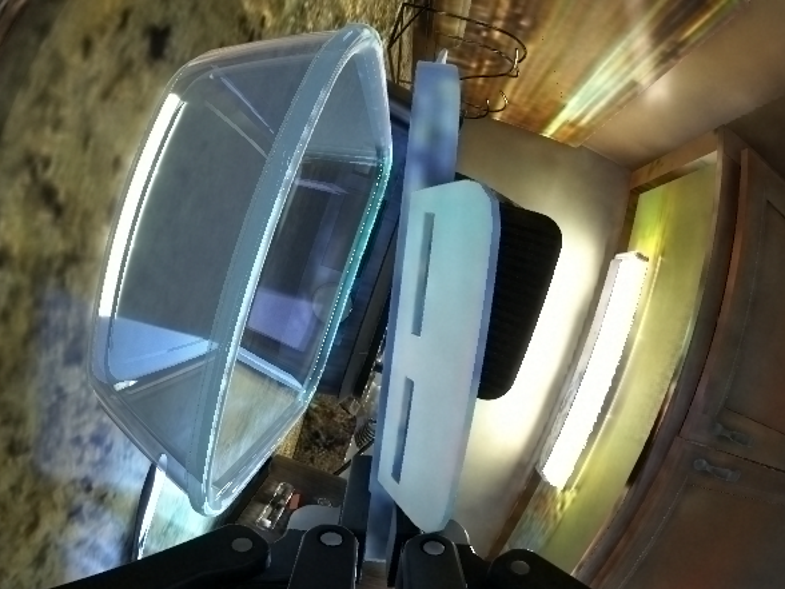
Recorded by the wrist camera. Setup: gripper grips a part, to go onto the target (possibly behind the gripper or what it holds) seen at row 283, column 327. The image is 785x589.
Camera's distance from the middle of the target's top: 16.0 cm

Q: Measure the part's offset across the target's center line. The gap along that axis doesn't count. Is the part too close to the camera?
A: No.

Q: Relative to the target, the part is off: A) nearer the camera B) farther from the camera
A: B
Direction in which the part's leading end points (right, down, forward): [-0.99, -0.12, 0.04]
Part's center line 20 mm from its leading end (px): (436, 312)

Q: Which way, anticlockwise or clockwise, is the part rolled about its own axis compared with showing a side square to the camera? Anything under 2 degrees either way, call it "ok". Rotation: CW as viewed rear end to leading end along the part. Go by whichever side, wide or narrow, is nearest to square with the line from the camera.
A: Anticlockwise
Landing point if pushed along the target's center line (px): (333, 286)
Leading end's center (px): (392, 307)
